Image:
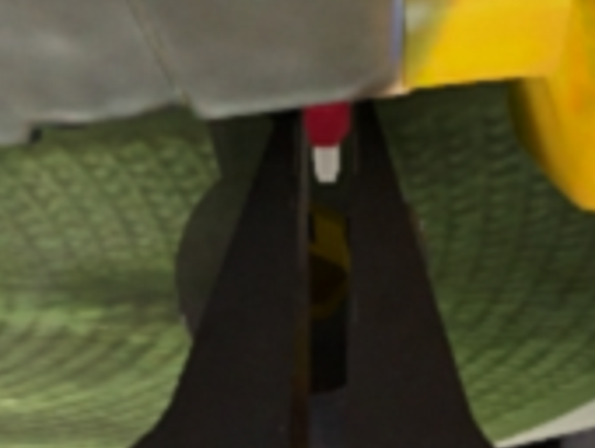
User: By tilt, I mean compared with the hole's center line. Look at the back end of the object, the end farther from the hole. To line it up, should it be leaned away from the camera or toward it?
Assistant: Away
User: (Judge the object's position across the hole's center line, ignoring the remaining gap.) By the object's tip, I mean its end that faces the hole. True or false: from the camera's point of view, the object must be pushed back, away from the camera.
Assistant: False
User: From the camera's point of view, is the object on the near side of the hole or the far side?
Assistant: The far side.
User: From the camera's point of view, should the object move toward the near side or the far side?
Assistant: Toward the near side.
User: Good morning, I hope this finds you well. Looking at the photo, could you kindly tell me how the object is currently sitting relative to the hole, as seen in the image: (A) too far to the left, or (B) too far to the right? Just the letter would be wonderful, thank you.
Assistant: B
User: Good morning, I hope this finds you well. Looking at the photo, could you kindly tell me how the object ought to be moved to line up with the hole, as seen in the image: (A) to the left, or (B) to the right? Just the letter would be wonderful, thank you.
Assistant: A
